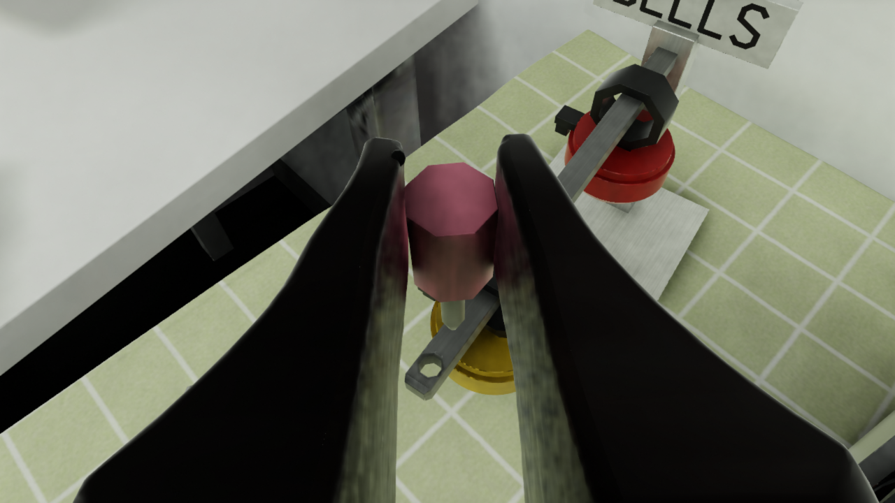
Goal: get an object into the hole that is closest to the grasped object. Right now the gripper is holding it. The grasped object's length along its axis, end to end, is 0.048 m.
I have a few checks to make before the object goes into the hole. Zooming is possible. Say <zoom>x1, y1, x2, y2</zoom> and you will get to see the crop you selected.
<zoom>360, 210, 610, 460</zoom>
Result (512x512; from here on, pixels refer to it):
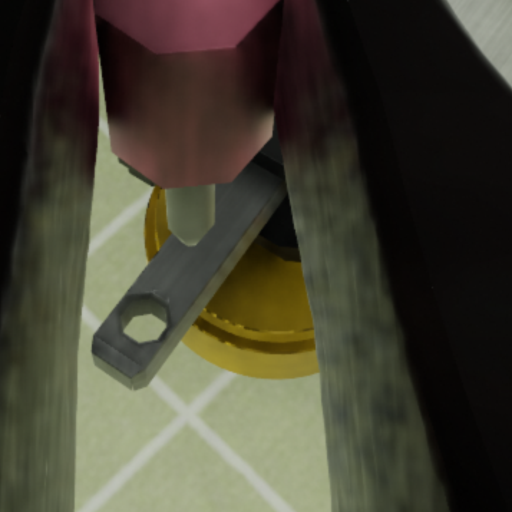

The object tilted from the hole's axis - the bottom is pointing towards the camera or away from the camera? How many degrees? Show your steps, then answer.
If it were straight, the object would be seen about 26° from end-on
It's seen about 26° from end-on
Its top leans 26 - 26 = 0°
Answer: 0°

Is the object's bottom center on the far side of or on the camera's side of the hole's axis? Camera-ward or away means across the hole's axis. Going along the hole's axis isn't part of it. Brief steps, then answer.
Bottom at (190, 238), hole at (144, 318)
Gap along the axis ≈ 37.7 mm
Pushed straight in, it lands at (193, 360)
Its miss has a component of 45.6 px towards the camera
Scale that way ≈ 6.82 px/mm
Offset = 45.6 / 6.82 = 6.7 mm
Answer: camera's side

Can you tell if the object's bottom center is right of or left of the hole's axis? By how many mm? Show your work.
Bottom at (190, 238), hole at (144, 318)
Gap along the axis ≈ 37.7 mm
Pushed straight in, it lands at (193, 360)
Its miss has a component of 46.3 px right
Scale that way ≈ 7.2 px/mm
Offset = 46.3 / 7.2 = 6.4 mm
Answer: right, 6.4 mm

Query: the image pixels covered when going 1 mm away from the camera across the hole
6.7

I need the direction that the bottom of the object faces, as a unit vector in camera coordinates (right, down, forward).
[0.02, 0.54, 0.84]

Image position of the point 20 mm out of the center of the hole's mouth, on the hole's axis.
(137, 256)

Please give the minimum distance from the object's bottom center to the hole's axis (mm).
9.3 mm
